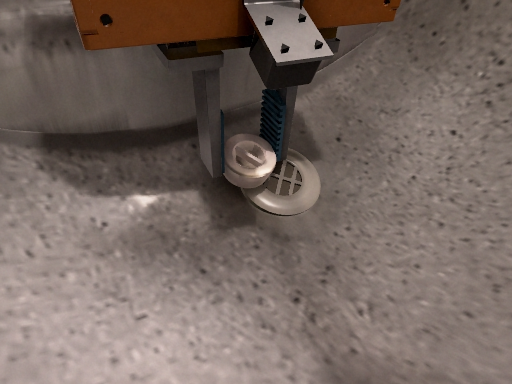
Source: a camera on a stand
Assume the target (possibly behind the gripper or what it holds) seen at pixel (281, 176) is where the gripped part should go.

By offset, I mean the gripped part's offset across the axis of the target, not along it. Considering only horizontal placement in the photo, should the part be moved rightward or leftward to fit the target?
It should be moved rightward.
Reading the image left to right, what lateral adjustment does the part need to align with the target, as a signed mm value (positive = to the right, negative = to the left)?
+25.0 mm
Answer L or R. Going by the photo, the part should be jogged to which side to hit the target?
R
